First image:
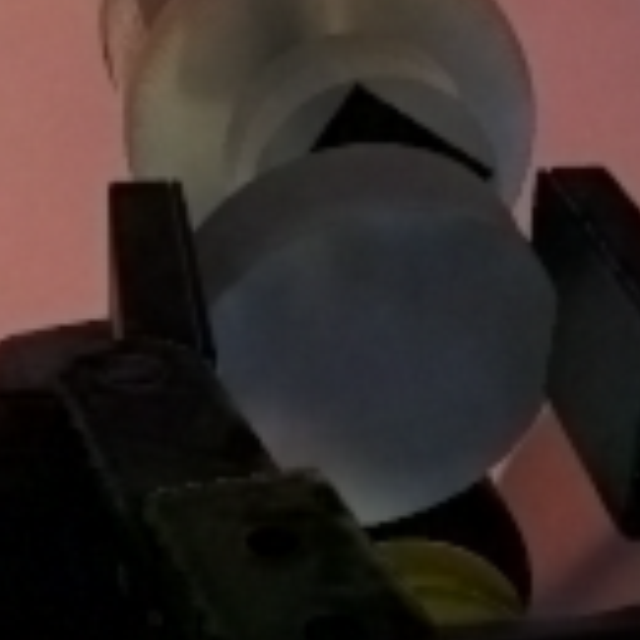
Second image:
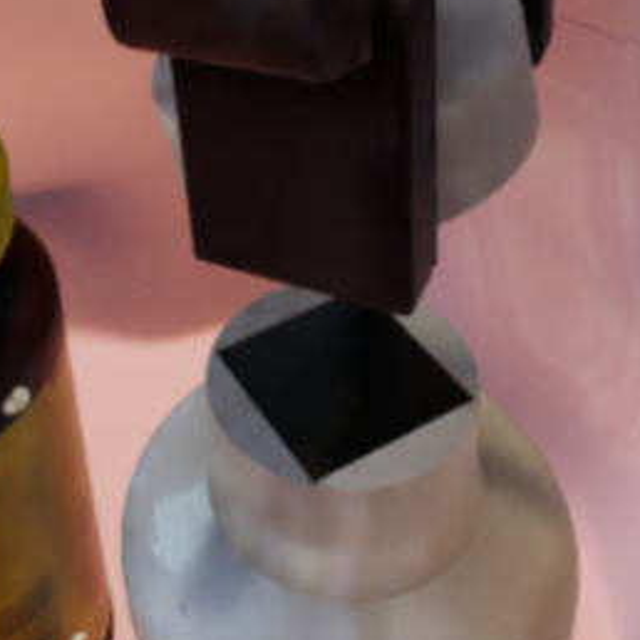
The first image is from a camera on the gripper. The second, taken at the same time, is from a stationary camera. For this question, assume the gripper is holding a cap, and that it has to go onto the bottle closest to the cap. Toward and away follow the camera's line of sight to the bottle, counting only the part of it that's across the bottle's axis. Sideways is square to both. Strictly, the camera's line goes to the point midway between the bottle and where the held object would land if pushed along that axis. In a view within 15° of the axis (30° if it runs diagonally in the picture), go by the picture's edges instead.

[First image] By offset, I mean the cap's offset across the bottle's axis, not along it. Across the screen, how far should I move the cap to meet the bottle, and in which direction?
9 mm to the right
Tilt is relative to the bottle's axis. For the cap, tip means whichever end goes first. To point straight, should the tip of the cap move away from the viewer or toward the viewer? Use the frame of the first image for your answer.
away
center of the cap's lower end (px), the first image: (346, 309)
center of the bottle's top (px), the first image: (376, 200)
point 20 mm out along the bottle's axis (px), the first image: (414, 264)
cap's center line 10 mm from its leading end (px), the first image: (370, 366)
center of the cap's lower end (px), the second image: (353, 130)
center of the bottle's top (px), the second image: (340, 373)
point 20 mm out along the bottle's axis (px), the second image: (337, 236)
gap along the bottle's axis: 27 mm
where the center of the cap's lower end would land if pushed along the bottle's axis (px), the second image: (355, 317)
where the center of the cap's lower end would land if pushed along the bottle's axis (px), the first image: (302, 216)
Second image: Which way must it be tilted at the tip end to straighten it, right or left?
left
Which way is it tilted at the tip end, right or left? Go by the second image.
right
